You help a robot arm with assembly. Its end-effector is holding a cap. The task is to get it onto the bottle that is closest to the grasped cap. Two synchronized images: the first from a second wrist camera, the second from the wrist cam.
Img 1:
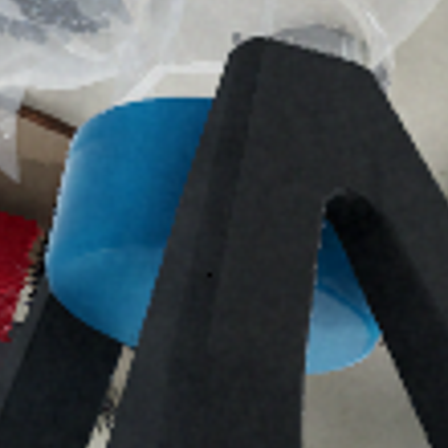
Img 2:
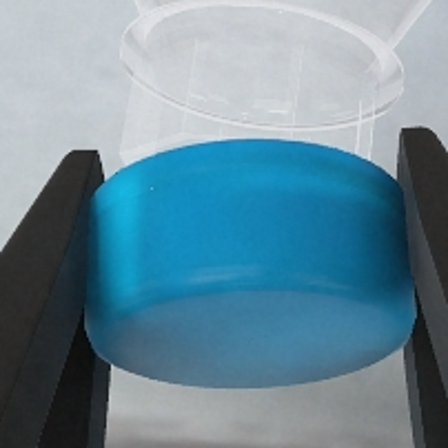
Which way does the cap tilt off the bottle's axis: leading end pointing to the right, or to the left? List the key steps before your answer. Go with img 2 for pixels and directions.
Leading end at (247, 211)
10 mm back along its center line: (250, 303)
If it were straight, that would be at (234, 306)
The difference has a component of 15.3 px to the right
At about 10.05 px/mm, that's 15.3 / 10.05 = 1.5 mm
Its tail end leans asin(1.5 / 10) = 9° that way, so its leading end points to the left
Answer: Left

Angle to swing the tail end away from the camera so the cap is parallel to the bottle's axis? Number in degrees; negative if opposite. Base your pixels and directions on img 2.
8
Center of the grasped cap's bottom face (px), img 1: (228, 177)
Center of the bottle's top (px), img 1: (234, 148)
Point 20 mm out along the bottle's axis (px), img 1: (204, 323)
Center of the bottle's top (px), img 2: (245, 182)
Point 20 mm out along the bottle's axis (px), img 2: (219, 373)
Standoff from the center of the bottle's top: 3.2 mm
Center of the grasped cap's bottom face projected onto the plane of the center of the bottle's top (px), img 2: (251, 182)
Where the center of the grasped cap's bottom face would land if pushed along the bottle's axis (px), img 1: (232, 152)
